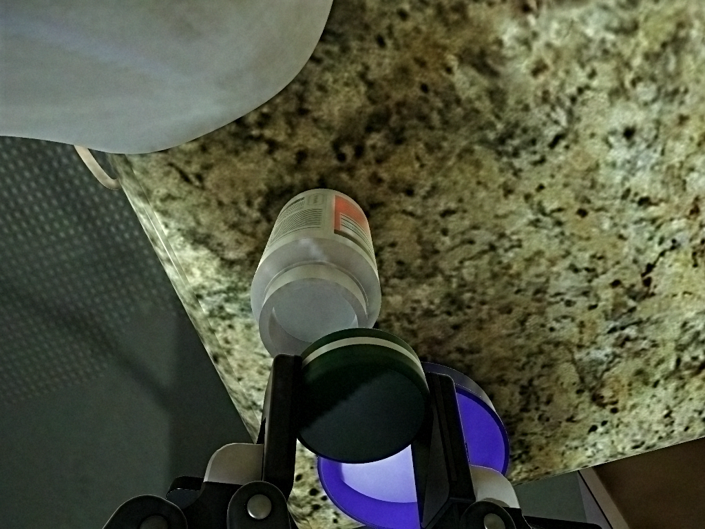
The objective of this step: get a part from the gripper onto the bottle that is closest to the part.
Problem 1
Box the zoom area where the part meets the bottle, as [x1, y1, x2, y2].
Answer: [180, 130, 510, 460]
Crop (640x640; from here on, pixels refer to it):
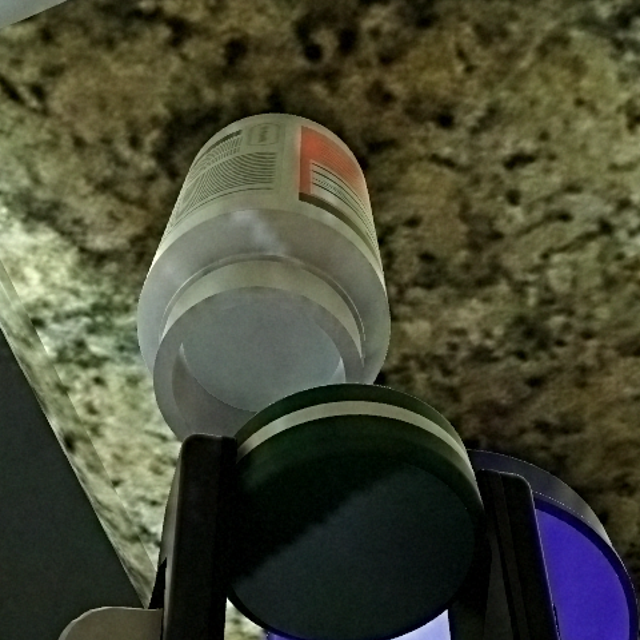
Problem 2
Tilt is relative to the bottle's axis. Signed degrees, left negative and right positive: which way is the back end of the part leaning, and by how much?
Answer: +3°
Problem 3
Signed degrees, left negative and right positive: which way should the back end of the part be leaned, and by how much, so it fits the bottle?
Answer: -3°
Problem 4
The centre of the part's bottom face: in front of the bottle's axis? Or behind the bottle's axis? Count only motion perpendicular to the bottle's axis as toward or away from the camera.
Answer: Behind
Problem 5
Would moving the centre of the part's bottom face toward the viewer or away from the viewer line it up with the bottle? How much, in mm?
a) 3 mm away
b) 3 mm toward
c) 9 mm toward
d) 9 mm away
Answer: b
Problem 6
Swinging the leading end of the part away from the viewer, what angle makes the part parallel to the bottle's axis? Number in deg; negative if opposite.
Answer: 6
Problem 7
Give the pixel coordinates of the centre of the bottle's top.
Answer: (258, 383)
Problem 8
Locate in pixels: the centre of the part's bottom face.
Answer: (342, 488)
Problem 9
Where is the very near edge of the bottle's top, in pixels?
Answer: (259, 285)
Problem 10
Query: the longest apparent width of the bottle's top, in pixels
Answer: 212 px
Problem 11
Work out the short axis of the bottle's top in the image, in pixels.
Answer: 184 px
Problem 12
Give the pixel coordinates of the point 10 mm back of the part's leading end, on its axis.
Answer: (348, 534)
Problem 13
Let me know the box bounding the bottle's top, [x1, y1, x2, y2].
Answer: [152, 285, 364, 472]
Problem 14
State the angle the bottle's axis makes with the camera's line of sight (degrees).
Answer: 29°
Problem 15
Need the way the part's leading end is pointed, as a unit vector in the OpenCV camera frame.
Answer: [-0.08, -0.47, 0.88]
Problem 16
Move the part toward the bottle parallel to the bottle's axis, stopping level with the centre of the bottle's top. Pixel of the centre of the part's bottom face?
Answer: (337, 397)
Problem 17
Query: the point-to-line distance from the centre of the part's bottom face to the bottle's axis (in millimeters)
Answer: 14 mm
